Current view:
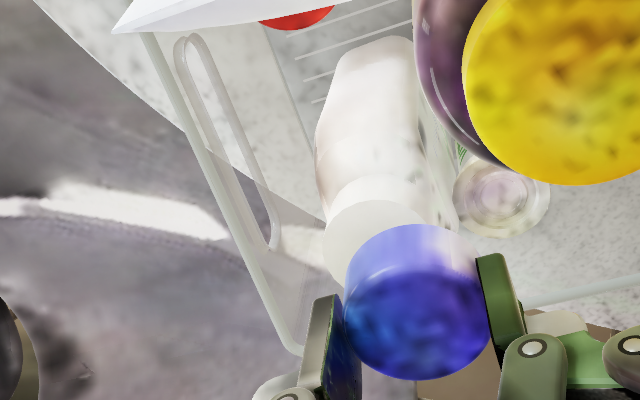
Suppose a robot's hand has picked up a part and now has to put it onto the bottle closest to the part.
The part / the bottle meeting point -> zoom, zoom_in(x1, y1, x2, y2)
zoom_in(230, 80, 550, 400)
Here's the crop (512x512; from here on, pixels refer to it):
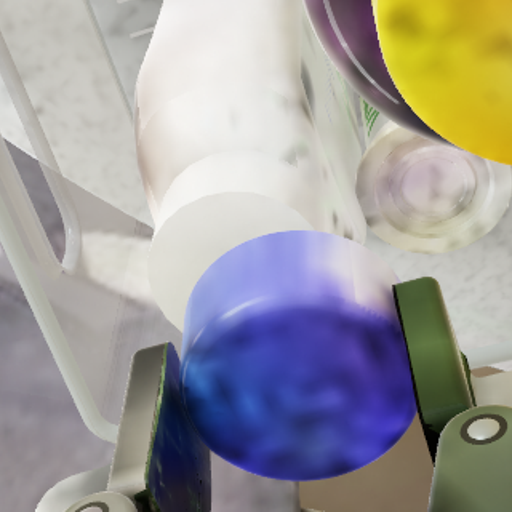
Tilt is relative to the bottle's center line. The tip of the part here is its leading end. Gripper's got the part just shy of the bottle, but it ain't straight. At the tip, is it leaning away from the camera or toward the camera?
Toward
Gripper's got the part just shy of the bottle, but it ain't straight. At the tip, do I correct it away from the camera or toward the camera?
Away
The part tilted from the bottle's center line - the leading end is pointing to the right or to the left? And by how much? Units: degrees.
left, 2.2°
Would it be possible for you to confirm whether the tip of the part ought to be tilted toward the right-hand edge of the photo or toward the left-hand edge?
It ought to be tilted toward the right-hand edge.
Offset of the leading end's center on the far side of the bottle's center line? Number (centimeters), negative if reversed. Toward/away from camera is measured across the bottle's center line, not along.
-0.85
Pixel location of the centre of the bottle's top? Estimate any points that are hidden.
[238, 274]
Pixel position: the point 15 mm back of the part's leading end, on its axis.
[301, 387]
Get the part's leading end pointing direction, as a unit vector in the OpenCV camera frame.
[0.06, -0.55, 0.83]
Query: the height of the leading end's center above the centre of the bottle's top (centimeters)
2.94 cm
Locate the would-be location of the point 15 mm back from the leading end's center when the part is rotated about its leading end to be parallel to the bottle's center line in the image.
[297, 380]
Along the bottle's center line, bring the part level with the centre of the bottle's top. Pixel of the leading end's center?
[295, 237]
